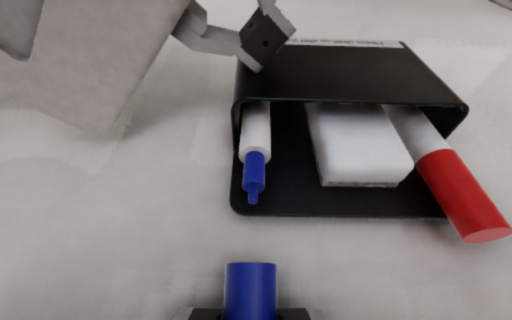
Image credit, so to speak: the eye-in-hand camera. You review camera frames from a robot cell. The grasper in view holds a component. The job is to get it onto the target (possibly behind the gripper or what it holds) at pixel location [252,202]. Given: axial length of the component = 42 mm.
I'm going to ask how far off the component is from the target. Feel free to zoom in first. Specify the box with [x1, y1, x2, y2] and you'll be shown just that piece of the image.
[140, 130, 330, 320]
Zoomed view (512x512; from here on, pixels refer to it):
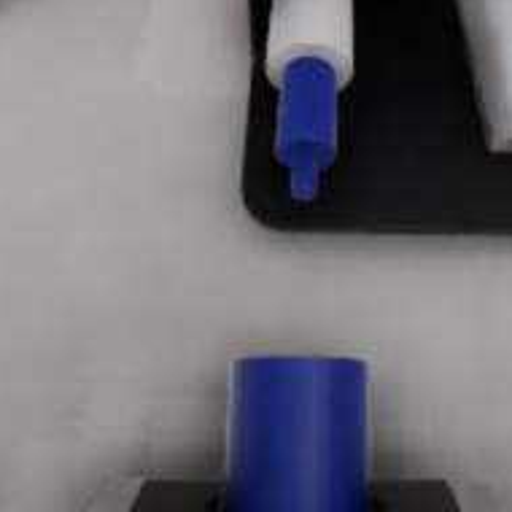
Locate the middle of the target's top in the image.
(304, 196)
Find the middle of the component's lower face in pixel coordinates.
(299, 363)
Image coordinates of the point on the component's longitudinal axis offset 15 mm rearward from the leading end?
(297, 495)
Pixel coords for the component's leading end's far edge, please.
(299, 369)
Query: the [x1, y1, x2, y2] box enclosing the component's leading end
[230, 356, 368, 369]
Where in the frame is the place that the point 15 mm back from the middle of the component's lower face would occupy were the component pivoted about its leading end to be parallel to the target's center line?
(296, 494)
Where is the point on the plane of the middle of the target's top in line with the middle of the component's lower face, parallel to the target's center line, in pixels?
(303, 190)
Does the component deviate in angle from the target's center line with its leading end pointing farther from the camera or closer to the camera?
Closer
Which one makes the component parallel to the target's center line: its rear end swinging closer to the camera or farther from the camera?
Closer
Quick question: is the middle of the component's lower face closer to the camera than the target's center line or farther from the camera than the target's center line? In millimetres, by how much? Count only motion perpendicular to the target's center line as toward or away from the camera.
Closer, 2.0 mm
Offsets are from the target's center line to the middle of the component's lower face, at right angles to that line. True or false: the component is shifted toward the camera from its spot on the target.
True
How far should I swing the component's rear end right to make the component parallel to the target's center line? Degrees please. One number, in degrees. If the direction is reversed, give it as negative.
-1
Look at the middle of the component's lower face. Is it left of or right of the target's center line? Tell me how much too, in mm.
Left, 0.1 mm
